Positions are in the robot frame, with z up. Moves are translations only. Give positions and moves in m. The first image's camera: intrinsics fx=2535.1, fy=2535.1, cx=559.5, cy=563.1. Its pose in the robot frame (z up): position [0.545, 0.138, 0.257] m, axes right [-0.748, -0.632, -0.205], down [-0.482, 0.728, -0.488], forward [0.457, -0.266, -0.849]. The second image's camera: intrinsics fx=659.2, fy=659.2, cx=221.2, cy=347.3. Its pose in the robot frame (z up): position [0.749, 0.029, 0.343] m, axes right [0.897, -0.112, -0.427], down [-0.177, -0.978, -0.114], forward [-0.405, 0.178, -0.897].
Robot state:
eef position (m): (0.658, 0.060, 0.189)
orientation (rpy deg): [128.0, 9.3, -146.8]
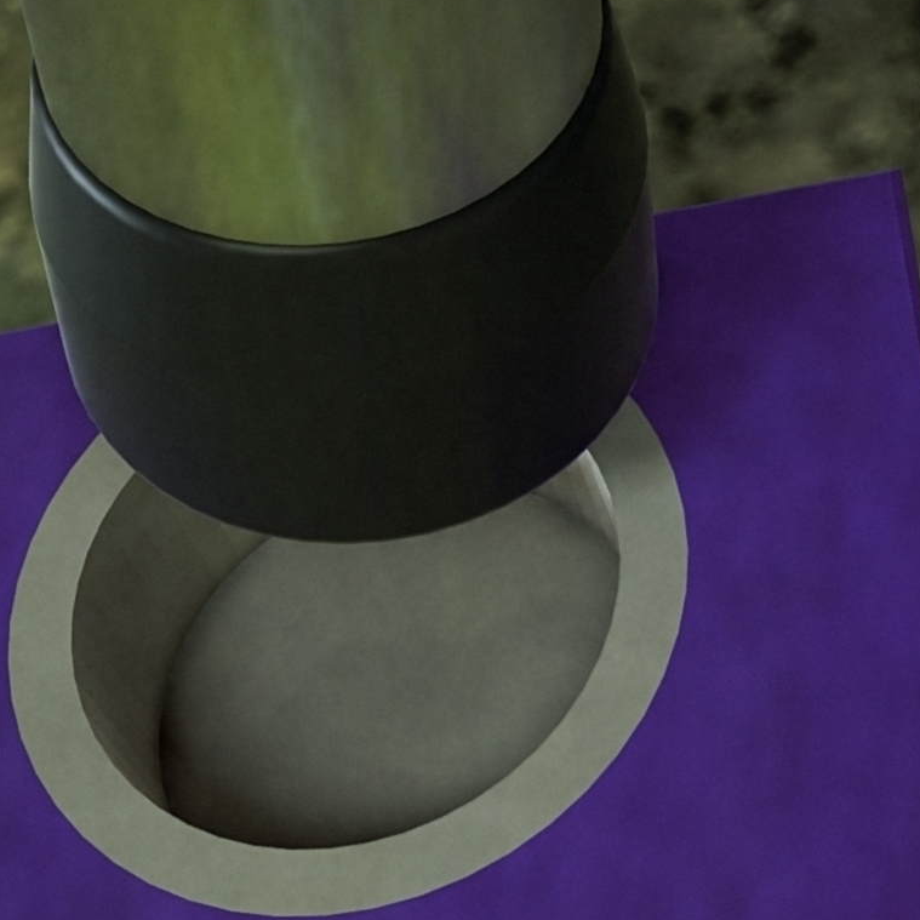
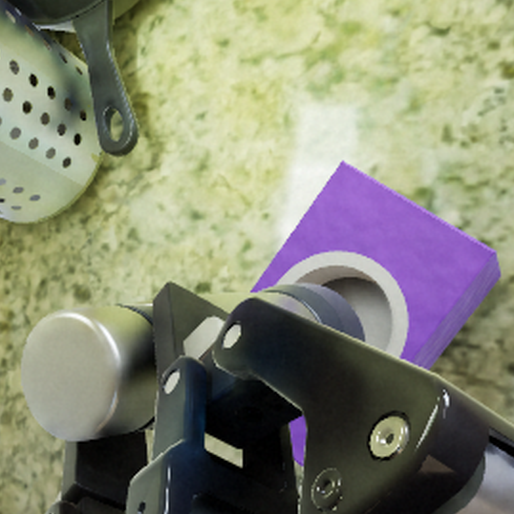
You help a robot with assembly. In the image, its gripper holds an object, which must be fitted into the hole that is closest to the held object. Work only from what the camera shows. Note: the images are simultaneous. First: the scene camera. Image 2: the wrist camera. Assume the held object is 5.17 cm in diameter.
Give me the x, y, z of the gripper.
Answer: (0.658, 0.060, 0.189)
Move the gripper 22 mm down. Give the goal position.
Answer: (0.658, 0.060, 0.167)
